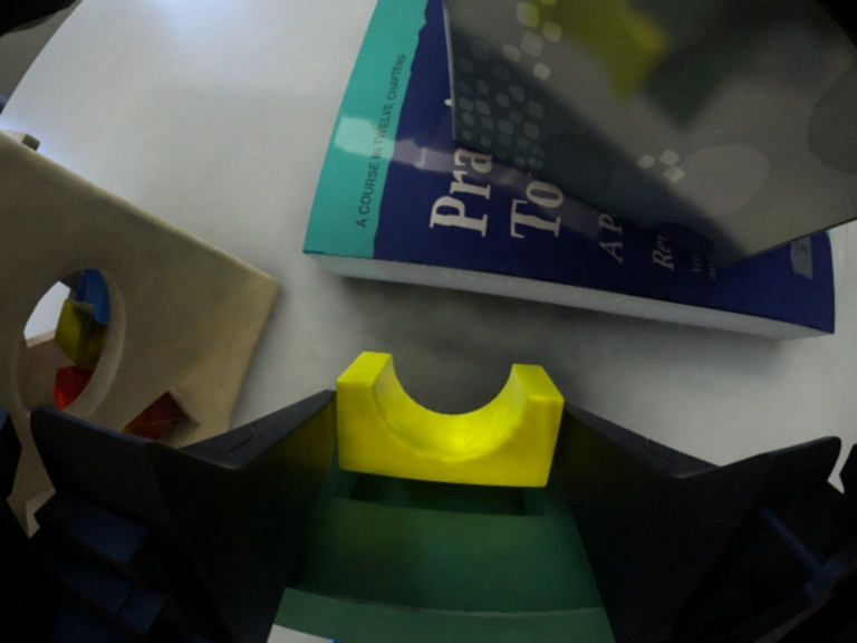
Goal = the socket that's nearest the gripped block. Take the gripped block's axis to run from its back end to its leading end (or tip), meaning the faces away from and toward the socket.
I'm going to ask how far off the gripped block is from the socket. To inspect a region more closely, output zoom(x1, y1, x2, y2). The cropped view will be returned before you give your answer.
zoom(270, 240, 650, 620)
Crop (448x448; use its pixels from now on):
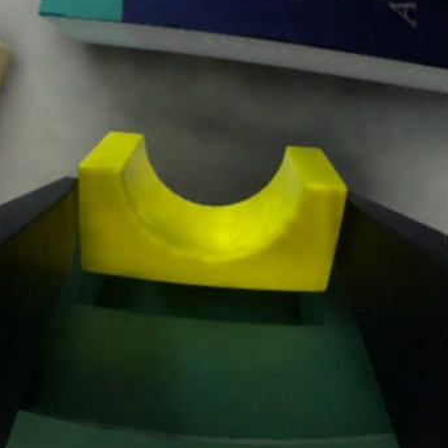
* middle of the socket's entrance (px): (202, 278)
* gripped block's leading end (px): (205, 256)
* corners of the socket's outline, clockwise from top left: (104, 232), (307, 250), (324, 325), (73, 302)
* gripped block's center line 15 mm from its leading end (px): (210, 205)
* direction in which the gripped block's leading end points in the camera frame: [-0.06, 0.98, 0.19]
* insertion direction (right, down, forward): [-0.06, 0.95, 0.30]
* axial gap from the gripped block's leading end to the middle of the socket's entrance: 5.6 mm
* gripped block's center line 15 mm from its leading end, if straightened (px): (210, 209)
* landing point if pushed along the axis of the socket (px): (204, 271)
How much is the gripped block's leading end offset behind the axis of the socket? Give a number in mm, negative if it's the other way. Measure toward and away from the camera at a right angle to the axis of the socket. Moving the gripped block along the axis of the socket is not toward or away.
2.8
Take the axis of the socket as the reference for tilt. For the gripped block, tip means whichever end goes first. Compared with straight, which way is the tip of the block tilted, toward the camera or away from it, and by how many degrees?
Toward the camera, 7°
